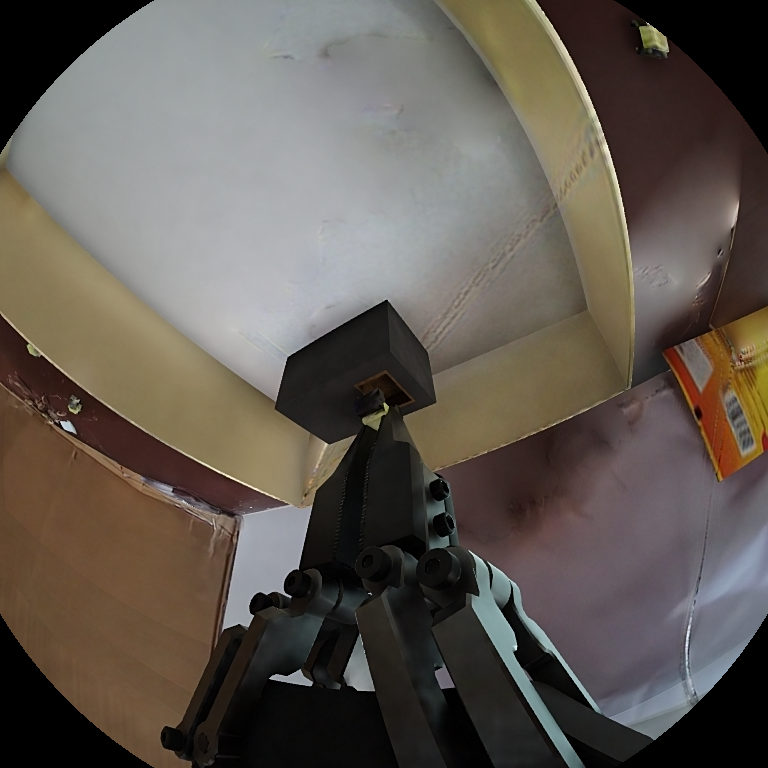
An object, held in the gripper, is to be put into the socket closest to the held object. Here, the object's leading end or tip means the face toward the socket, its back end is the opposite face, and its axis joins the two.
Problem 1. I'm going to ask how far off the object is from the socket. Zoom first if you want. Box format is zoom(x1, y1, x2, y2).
zoom(310, 340, 440, 470)
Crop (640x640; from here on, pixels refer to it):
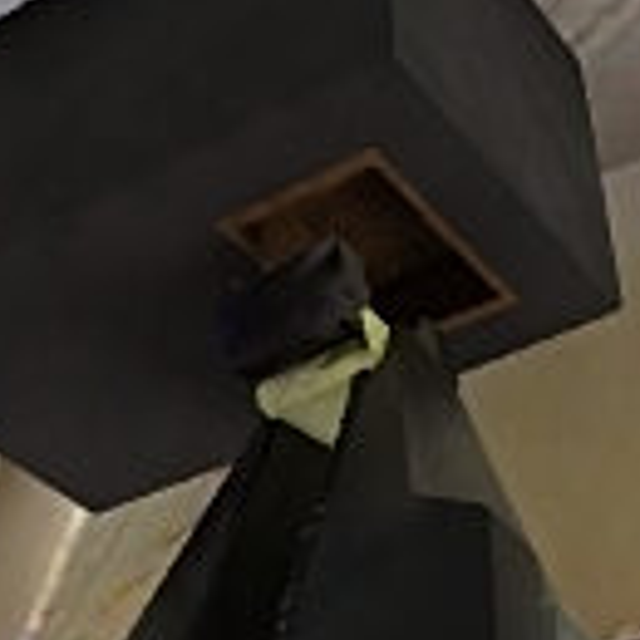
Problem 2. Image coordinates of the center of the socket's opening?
(373, 264)
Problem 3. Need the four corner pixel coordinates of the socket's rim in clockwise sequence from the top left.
(236, 230), (373, 165), (501, 296), (372, 349)
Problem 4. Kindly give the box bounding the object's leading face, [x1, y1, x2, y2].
[232, 229, 427, 364]
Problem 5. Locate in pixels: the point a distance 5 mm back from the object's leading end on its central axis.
(343, 355)
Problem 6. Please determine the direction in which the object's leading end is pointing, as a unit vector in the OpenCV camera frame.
[-0.16, -0.75, 0.64]
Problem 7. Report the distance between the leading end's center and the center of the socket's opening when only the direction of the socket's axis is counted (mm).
1.4 mm
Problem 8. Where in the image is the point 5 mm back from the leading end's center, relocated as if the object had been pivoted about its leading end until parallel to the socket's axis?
(334, 355)
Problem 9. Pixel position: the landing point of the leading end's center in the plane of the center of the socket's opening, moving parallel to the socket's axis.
(332, 286)
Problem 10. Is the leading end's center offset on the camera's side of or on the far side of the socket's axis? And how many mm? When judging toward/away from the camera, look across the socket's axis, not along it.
far side, 2.5 mm
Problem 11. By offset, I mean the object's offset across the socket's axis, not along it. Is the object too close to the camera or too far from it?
Too far
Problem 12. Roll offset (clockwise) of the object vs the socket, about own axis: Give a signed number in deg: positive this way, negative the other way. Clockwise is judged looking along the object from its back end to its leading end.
2.5
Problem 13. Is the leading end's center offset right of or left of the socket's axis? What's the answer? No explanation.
left
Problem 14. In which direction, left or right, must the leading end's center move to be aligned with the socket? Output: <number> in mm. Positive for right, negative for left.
3.0
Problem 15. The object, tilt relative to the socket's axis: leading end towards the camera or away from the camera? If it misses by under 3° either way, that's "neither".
neither
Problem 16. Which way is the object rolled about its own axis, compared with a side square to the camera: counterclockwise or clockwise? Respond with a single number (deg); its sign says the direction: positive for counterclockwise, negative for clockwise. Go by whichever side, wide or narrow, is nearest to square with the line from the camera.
25.5
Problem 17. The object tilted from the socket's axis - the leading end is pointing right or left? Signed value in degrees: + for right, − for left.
-7.6
